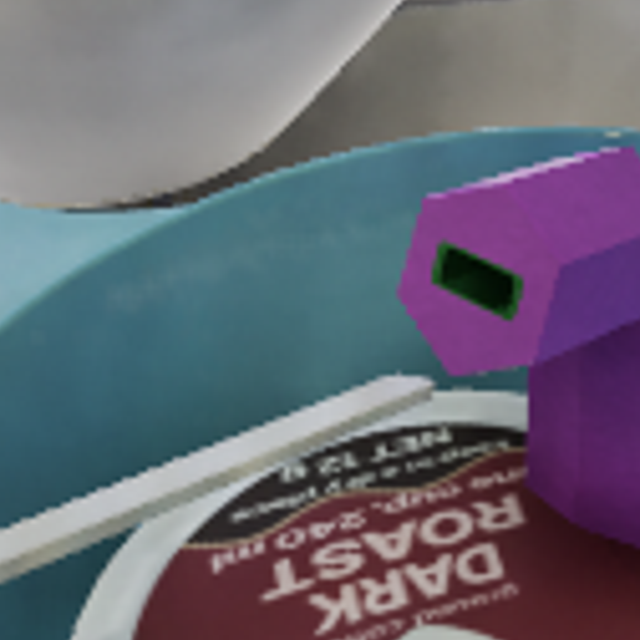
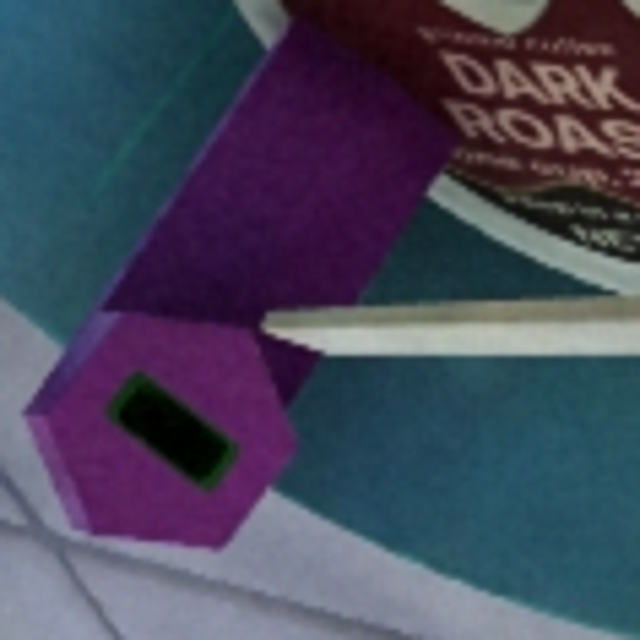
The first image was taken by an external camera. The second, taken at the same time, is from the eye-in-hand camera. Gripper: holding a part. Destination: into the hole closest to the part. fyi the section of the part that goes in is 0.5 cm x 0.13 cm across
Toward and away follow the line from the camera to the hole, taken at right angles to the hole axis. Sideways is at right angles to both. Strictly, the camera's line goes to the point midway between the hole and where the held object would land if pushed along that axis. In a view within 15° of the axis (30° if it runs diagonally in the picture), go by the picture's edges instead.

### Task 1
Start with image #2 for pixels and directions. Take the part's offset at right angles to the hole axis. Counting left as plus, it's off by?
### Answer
-7 mm

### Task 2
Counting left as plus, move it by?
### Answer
7 mm

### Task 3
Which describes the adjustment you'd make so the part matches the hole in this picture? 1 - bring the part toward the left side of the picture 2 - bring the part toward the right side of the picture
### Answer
1

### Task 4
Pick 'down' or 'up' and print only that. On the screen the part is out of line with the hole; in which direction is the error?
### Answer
up

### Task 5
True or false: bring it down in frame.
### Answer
True

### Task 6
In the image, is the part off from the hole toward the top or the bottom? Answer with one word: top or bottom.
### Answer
top

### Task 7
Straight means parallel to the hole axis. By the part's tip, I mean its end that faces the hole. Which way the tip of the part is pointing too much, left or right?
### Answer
It points too much to the left.

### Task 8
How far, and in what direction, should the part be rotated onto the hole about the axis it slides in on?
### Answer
19 degrees clockwise
